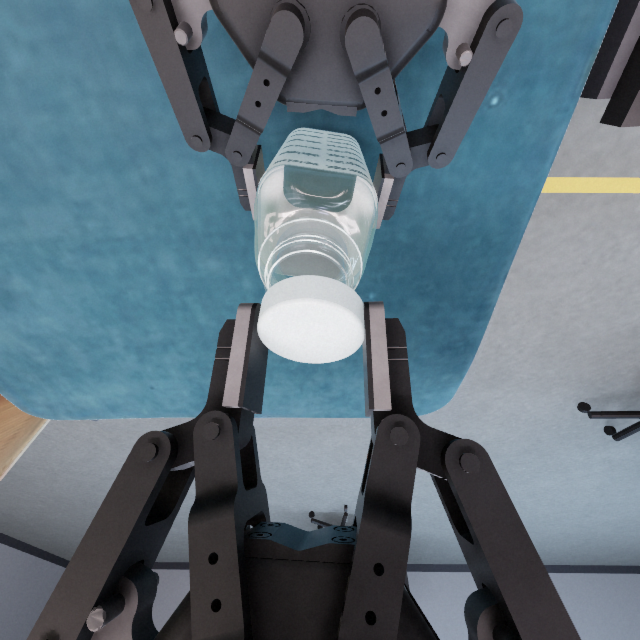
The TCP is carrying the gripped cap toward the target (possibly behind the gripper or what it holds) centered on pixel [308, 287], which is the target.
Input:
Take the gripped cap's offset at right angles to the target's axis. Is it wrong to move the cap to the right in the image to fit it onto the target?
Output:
Yes
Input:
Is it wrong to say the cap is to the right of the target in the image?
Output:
No
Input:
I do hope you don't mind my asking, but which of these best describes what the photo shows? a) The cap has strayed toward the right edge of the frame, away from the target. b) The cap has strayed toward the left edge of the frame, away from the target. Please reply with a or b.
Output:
a
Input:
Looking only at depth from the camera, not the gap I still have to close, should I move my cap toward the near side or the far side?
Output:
Toward the near side.
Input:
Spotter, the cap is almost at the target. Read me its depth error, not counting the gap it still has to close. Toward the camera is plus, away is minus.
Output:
-5.8 mm
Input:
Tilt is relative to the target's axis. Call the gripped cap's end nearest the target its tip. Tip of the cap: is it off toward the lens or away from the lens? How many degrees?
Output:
Toward the lens, 12.1°
